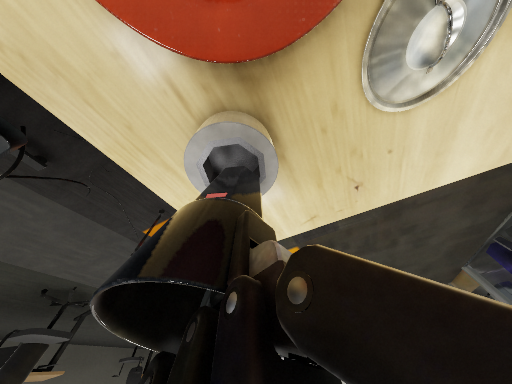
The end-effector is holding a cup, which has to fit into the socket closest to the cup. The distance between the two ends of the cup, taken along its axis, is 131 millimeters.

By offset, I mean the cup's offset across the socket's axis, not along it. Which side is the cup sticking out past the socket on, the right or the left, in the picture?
right
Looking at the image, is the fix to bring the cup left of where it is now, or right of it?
The fix is to bring it left.
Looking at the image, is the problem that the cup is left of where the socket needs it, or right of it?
It's right of it.
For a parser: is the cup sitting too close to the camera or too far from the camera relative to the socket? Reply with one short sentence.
It is too far from the camera.
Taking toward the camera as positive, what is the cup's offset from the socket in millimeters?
-17.3 mm
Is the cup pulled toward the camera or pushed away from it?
pushed
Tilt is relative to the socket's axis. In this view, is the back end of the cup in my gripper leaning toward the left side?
Yes
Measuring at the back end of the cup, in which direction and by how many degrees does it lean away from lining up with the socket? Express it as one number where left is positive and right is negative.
+8°
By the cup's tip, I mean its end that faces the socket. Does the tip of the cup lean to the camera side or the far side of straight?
It leans to the far side, by 8°.
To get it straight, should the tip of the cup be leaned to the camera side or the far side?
Lean it 8° to the camera side.
